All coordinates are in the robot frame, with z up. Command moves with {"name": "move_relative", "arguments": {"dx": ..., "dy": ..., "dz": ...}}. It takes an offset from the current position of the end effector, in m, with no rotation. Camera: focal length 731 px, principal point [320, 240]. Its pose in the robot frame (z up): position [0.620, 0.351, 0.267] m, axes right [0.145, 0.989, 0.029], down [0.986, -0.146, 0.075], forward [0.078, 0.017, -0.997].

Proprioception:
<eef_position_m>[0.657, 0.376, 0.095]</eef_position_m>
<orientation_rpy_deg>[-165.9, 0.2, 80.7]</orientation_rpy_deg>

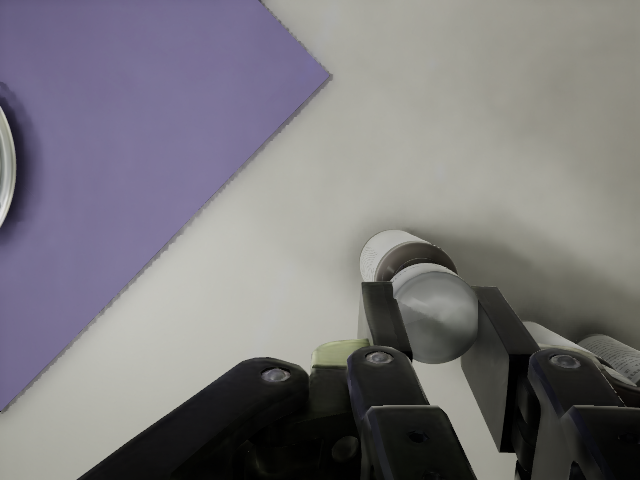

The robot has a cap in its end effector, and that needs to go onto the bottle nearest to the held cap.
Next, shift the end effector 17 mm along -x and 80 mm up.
{"name": "move_relative", "arguments": {"dx": -0.017, "dy": 0.000, "dz": 0.080}}
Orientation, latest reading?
[-165.9, 0.2, 80.7]
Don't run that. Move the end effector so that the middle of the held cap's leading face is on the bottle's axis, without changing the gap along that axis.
{"name": "move_relative", "arguments": {"dx": 0.000, "dy": 0.004, "dz": 0.000}}
